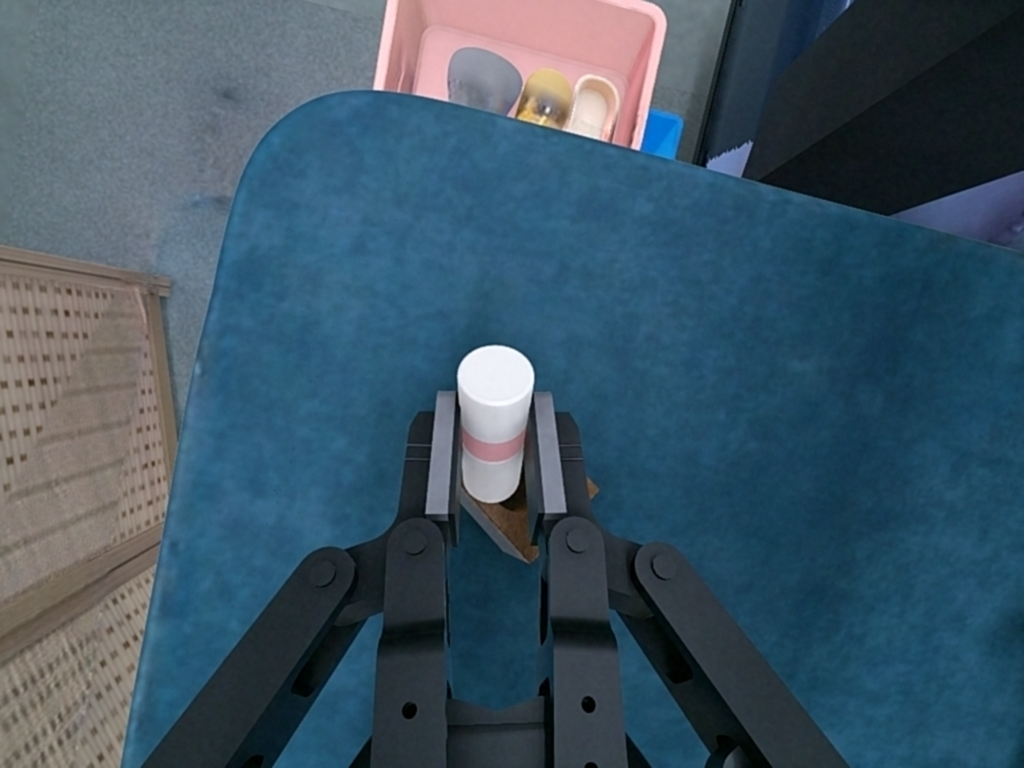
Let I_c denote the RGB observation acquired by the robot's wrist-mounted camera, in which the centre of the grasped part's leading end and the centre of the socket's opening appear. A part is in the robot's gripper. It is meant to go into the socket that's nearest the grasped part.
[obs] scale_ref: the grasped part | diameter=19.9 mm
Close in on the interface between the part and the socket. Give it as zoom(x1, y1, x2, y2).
zoom(380, 340, 620, 580)
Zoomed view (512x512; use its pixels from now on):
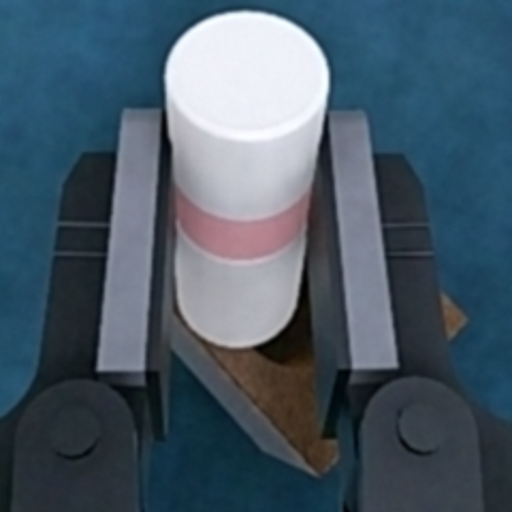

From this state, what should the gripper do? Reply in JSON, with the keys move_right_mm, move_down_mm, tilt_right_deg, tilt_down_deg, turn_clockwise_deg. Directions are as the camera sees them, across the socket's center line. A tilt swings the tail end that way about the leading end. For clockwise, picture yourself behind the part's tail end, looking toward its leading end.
{"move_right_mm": 11.6, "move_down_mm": 0.4, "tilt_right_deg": 7, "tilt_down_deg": 22, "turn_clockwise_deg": 0}

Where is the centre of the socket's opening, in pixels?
(300, 297)

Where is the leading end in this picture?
(237, 292)

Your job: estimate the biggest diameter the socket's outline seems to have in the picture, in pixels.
139

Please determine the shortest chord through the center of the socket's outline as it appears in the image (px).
132

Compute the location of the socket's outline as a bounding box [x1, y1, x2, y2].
[233, 230, 365, 367]

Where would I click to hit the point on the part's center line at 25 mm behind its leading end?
(240, 217)

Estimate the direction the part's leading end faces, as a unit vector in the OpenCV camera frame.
[-0.06, 0.60, 0.80]

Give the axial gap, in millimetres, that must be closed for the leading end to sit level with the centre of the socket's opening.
Hard to tell when looking along the axis: probably 0 to 17 mm. A side view would settle it.

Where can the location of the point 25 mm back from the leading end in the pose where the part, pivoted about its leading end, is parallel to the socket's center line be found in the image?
(263, 281)

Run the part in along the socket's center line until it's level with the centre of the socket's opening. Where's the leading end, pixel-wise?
(233, 294)
